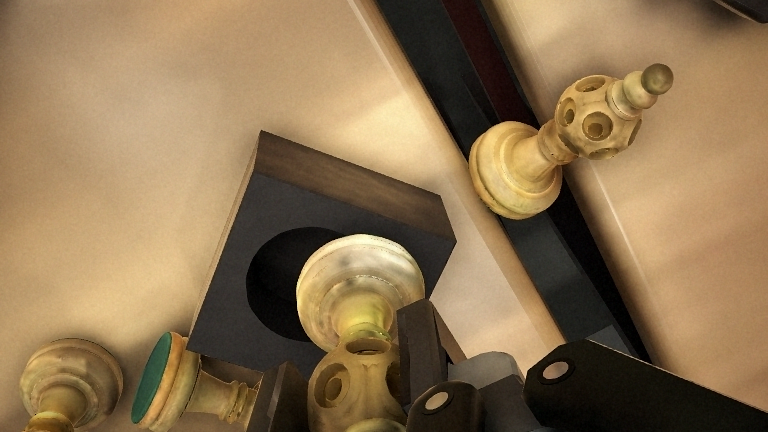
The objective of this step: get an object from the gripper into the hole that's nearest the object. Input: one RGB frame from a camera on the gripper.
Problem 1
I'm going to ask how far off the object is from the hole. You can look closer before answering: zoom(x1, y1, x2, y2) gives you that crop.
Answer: zoom(170, 2, 600, 432)
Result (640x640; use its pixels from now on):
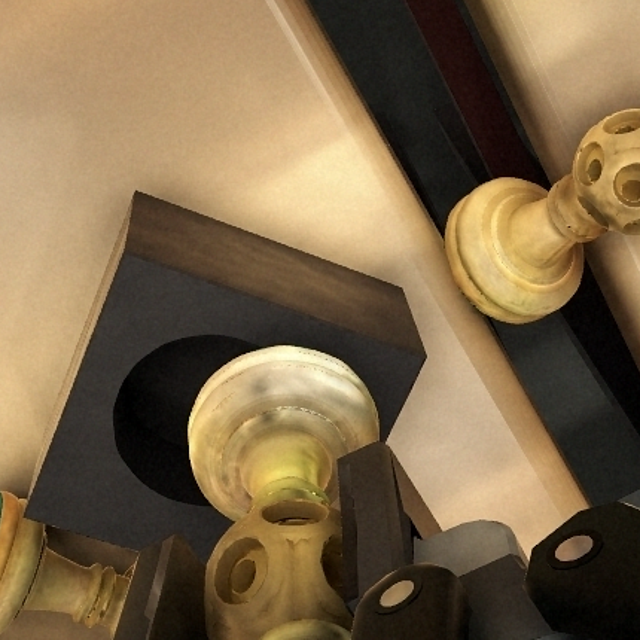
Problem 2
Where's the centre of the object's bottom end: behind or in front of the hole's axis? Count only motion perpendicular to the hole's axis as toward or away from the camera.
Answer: in front
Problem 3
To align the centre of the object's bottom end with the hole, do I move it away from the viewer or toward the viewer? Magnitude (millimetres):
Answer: away, 4.8 mm
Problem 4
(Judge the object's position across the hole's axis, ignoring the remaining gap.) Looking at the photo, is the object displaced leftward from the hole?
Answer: No
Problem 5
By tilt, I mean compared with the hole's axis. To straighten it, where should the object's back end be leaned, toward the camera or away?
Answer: It should be leaned toward the camera.
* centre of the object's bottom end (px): (284, 427)
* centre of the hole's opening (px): (210, 422)
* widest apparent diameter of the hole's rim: 193 px
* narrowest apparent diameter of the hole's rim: 171 px
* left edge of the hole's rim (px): (112, 428)
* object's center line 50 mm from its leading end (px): (296, 623)
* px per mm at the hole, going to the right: 5.8
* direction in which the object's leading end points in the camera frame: [-0.06, -0.42, 0.91]
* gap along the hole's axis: 12.2 mm
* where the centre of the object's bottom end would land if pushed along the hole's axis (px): (280, 394)
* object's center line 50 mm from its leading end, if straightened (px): (304, 614)
